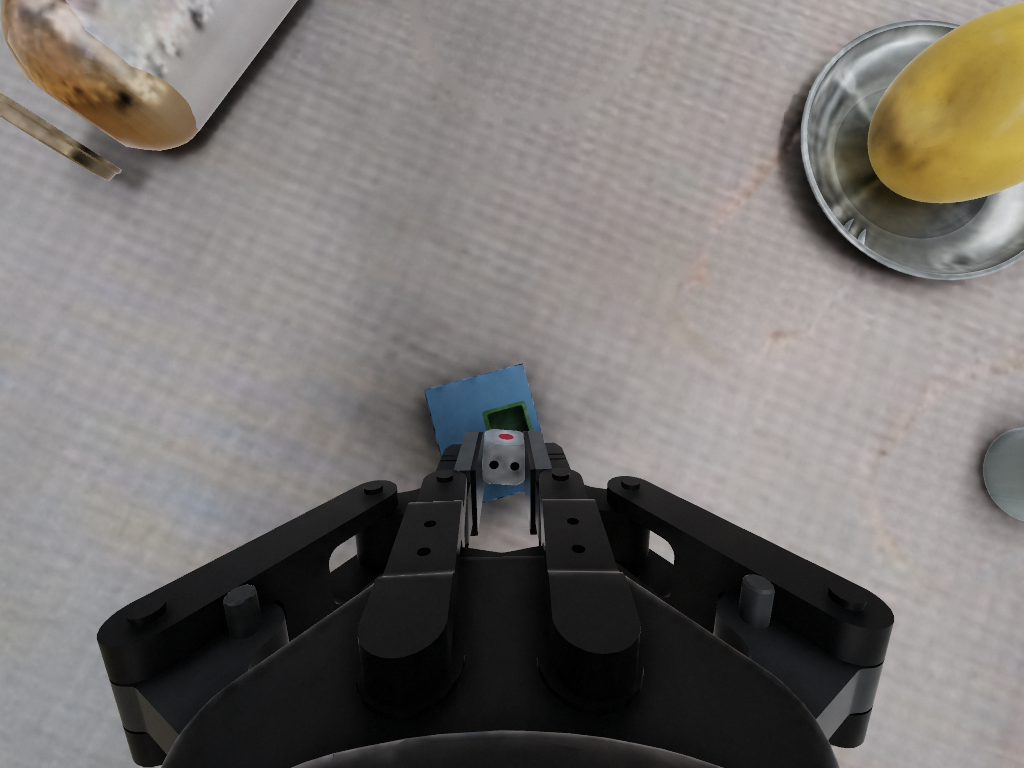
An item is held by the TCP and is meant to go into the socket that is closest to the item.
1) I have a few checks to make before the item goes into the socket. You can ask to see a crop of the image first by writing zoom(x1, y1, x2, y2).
zoom(430, 380, 560, 510)
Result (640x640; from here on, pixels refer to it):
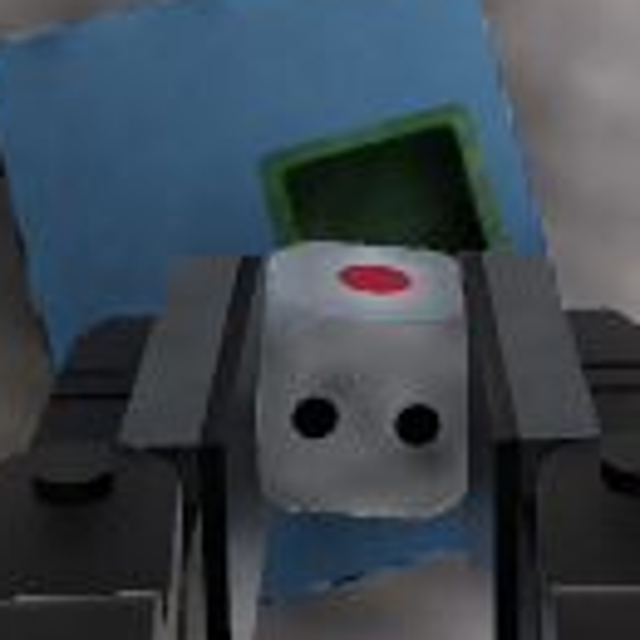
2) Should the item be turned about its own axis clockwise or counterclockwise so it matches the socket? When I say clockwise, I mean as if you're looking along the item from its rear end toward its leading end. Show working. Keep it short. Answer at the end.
Across its leading end, its midline runs from [263, 327] to [463, 342]
Matched to the socket, that would run from [267, 360] to [460, 310]
So it's rolled about 20° clockwise
=> Counterclockwise
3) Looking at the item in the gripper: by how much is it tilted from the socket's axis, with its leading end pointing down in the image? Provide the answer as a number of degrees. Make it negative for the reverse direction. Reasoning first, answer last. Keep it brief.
Leading end at [363, 335]
10 mm back along its center line: [365, 389]
If it were straight, that would be at [363, 345]
The difference has a component of 45.6 px down in the image
At about 13.28 px/mm, that's 45.6 / 13.28 = 3.4 mm
Its rear end leans asin(3.4 / 10) = 20° that way, so its leading end points up in the image
=> -20
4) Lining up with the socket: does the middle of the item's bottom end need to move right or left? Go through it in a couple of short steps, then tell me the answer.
Leading end at [363, 335], socket at [389, 234]
Gap along the axis ≈ 21.1 mm
Pushed straight in, it lands at [364, 318]
Its miss has a component of 24.7 px left
Scale that way ≈ 10.88 px/mm
Offset = 24.7 / 10.88 = 2.3 mm
=> Right
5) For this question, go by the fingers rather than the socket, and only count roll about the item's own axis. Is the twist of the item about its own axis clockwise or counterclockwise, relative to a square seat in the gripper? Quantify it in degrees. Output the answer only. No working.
6 deg clockwise
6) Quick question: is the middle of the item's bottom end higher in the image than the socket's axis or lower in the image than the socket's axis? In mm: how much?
7.7 mm lower
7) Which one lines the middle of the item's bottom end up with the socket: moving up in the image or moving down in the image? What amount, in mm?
7.7 mm up
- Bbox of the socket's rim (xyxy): [275, 120, 502, 349]
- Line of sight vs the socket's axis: 1 deg
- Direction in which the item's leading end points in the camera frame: [-0.03, -0.26, 0.96]
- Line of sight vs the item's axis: 24 deg
